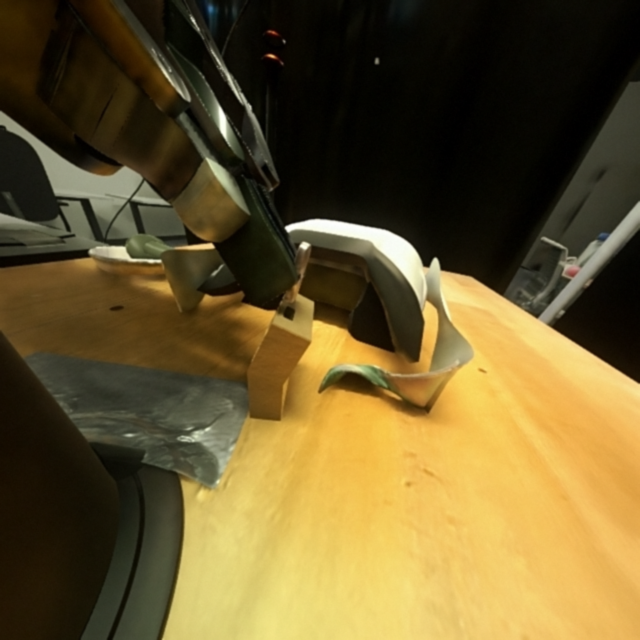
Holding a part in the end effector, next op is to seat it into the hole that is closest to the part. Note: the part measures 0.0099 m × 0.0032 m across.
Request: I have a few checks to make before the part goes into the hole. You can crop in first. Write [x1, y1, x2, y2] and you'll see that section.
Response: [260, 210, 390, 340]
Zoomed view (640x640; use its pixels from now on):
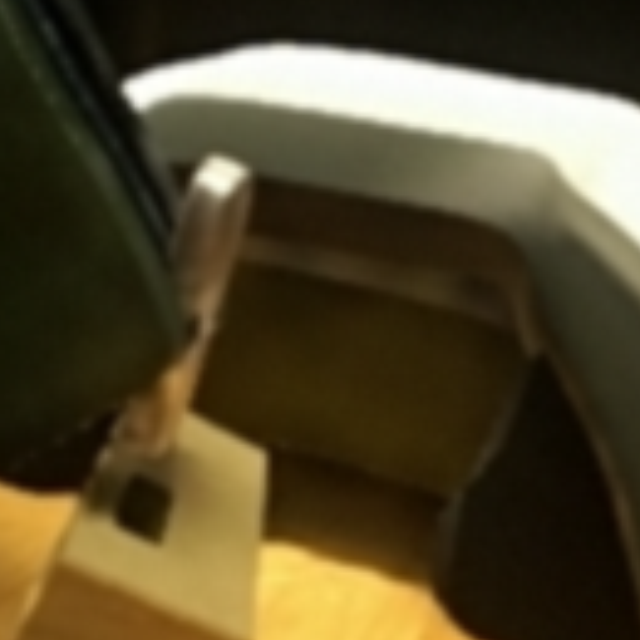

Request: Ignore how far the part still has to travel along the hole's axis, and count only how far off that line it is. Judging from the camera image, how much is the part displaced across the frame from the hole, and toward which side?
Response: 2.4 mm toward the left

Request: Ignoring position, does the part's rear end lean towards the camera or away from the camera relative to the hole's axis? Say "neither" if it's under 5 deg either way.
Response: neither

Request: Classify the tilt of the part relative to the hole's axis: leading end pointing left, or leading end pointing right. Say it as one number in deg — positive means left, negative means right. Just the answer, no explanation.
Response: -11

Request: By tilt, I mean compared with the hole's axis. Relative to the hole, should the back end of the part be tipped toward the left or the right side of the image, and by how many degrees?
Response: Toward the right side, 11 degrees

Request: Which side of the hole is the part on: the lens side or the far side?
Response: the far side

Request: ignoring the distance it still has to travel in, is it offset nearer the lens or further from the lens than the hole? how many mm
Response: further from the lens, 3.2 mm

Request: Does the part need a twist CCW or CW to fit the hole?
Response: It needs a 10° twist CCW.

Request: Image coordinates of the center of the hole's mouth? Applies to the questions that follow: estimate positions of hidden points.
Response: (145, 507)

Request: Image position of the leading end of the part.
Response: (146, 447)

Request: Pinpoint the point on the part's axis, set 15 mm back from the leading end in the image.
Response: (196, 279)

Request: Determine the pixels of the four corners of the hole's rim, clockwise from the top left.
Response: (132, 470), (175, 492), (160, 548), (111, 525)

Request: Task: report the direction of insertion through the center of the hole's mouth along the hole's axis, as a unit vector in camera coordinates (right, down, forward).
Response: [-0.50, 0.77, 0.40]

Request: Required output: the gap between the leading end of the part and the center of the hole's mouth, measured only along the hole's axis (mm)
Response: 3.5

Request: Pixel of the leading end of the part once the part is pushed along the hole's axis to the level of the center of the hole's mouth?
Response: (128, 480)
